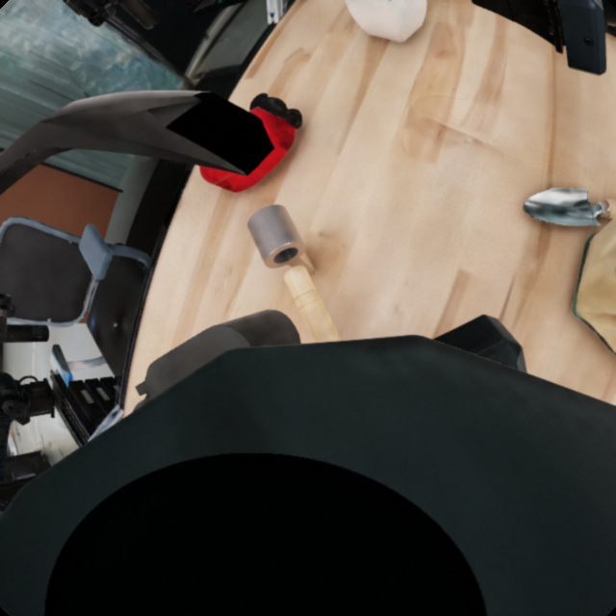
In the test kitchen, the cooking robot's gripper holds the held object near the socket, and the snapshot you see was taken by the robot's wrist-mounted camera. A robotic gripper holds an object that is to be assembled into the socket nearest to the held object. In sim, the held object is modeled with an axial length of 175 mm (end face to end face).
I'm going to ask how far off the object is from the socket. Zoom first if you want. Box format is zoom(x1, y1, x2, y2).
zoom(210, 210, 340, 340)
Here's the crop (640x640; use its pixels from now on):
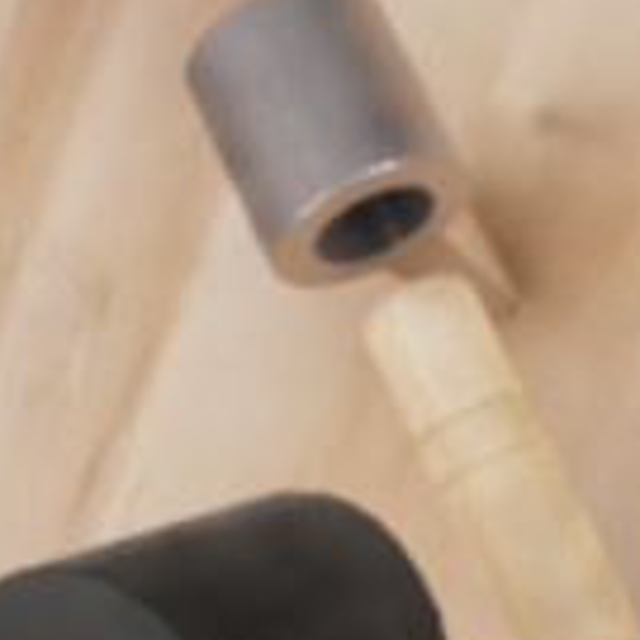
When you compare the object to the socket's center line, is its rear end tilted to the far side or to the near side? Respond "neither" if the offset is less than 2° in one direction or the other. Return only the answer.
far side
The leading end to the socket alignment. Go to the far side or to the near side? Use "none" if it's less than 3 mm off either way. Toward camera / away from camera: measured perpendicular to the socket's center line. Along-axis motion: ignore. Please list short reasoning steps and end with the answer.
Leading end at (406, 289), socket at (374, 226)
Gap along the axis ≈ 5.2 mm
Pushed straight in, it lands at (391, 259)
Its miss has a component of 36.9 px to the far side
Scale that way ≈ 2.9 px/mm
Offset = 36.9 / 2.9 = 12.7 mm
So: near side
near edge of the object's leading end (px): (402, 280)
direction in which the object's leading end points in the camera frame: [-0.45, -0.89, 0.04]
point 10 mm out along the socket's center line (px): (406, 287)
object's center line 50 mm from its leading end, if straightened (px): (565, 606)
